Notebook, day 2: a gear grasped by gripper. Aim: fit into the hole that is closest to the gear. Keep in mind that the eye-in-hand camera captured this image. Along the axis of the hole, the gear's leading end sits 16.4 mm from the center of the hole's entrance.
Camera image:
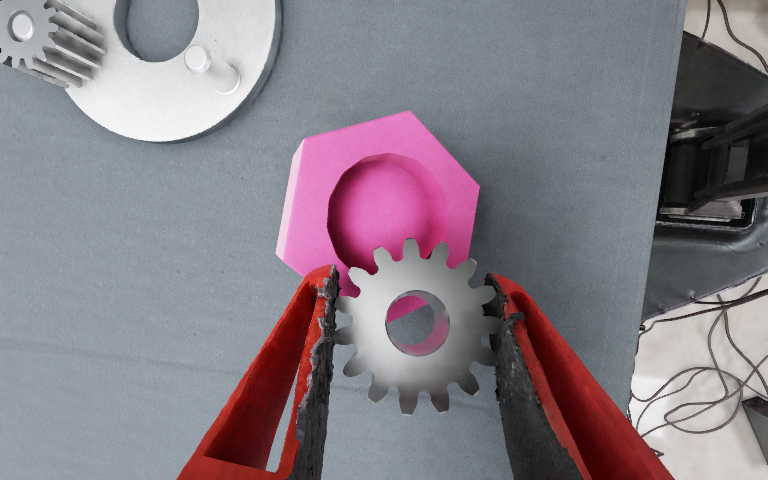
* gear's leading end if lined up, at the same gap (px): (412, 218)
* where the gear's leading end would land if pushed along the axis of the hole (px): (390, 308)
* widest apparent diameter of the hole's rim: 132 px
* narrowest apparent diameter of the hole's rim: 122 px
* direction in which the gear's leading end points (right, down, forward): [0.01, 0.20, 0.98]
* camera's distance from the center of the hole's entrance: 12.3 cm

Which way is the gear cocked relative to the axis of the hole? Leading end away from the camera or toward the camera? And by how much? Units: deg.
away, 25°

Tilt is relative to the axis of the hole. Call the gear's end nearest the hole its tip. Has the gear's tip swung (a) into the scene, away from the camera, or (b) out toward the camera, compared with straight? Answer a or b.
a
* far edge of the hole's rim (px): (447, 237)
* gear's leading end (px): (410, 319)
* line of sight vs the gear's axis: 4°
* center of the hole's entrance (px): (392, 219)

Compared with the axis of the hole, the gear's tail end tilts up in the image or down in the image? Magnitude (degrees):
up, 7°

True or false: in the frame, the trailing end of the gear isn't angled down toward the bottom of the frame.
True
